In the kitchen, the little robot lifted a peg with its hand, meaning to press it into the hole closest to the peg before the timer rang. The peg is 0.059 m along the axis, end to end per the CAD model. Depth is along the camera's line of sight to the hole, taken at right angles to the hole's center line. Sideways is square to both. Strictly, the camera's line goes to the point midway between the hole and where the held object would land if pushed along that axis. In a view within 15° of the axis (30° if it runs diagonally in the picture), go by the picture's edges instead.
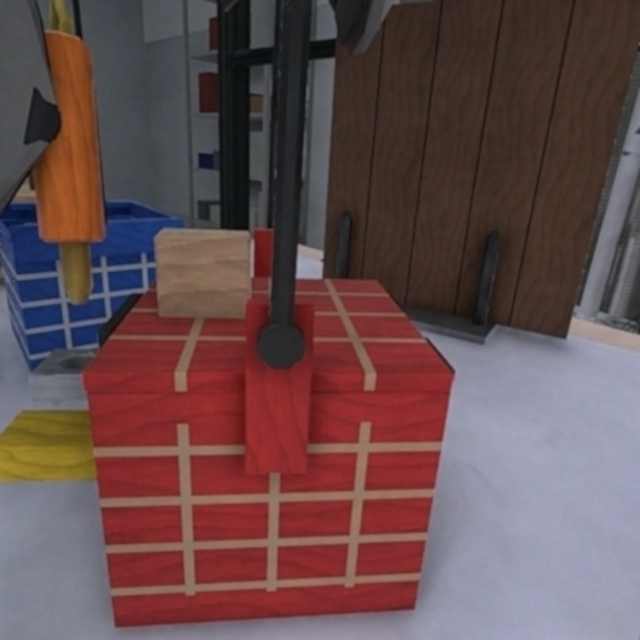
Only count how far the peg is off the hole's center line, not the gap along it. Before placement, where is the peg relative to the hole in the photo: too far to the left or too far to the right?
It's too far to the right.
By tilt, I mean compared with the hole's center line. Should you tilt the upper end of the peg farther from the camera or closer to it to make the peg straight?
closer
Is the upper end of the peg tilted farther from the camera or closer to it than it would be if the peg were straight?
farther
